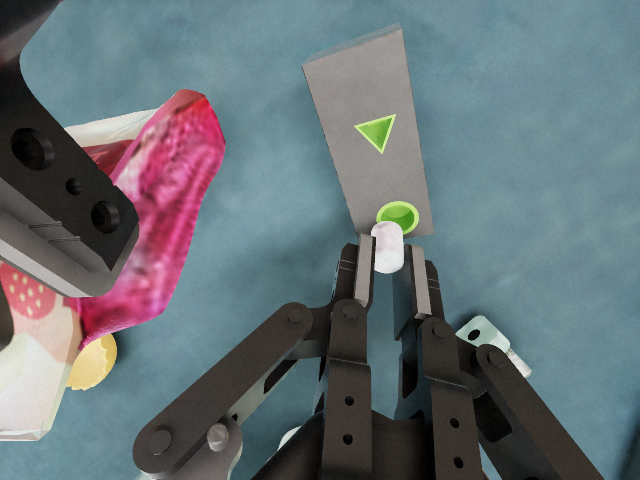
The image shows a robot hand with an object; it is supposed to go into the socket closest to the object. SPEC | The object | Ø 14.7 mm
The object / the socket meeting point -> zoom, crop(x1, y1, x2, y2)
crop(330, 190, 430, 290)
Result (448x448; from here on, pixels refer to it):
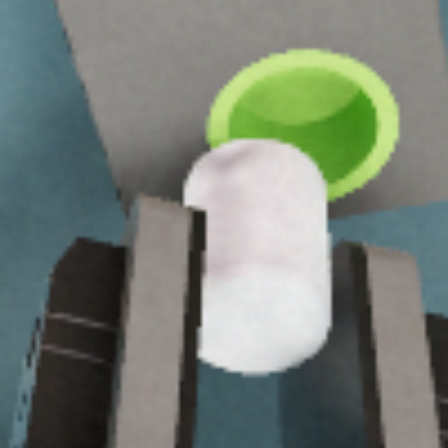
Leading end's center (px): (254, 186)
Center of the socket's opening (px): (302, 130)
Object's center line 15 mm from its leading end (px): (253, 283)
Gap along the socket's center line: 2.0 mm
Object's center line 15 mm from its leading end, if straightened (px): (258, 276)
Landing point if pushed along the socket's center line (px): (254, 175)
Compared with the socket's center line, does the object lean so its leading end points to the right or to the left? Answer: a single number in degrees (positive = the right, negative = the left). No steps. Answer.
2
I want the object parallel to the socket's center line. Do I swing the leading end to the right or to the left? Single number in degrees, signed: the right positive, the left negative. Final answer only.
-2
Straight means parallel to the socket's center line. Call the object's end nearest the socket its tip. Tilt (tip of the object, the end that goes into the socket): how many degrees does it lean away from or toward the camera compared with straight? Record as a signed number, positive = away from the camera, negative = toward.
-4°
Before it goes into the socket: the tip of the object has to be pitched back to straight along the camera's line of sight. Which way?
Away from the lens
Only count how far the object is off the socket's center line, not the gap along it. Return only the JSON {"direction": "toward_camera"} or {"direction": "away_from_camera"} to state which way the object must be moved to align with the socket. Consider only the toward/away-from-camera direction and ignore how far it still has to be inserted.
{"direction": "toward_camera"}
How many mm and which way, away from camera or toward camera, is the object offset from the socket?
5.5 mm away from the camera.
